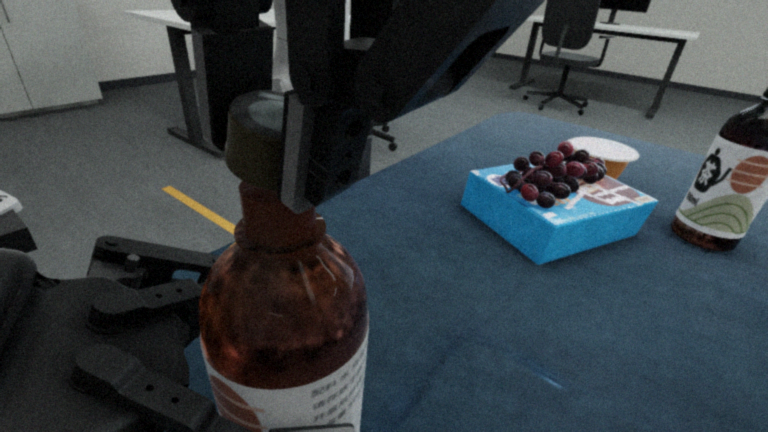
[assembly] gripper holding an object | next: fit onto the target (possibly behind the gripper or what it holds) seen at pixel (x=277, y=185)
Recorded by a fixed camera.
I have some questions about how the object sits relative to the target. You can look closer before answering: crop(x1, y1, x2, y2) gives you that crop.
crop(180, 70, 330, 220)
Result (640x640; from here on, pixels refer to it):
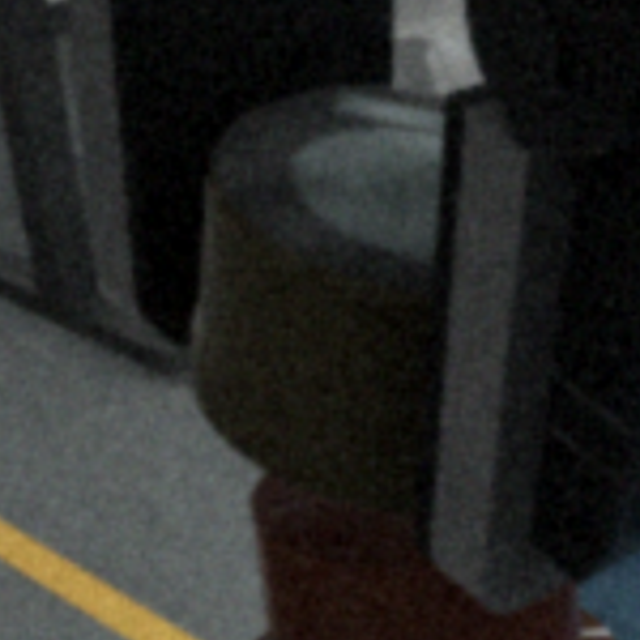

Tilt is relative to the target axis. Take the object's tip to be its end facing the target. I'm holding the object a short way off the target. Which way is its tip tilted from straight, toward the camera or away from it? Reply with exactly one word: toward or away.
away

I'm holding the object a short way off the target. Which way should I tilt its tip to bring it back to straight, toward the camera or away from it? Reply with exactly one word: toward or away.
toward

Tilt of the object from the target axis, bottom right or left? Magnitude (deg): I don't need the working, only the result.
left, 9°

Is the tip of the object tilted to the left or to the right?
The tip is tilted to the left.

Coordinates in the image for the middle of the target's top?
(417, 491)

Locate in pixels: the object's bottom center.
(407, 389)

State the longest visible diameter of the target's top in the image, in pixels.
327 px

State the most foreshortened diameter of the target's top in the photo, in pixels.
143 px

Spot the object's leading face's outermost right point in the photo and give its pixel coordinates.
(606, 406)

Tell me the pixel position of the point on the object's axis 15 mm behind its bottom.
(427, 216)

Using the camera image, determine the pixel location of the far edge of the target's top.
(411, 424)

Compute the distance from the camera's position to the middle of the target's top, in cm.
13.8 cm

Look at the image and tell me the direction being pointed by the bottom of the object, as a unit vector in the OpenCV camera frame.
[-0.27, 0.73, 0.62]

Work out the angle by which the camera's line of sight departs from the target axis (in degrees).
63°

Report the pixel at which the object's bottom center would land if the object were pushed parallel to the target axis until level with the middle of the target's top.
(415, 489)

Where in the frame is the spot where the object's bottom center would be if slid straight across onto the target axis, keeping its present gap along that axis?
(409, 391)
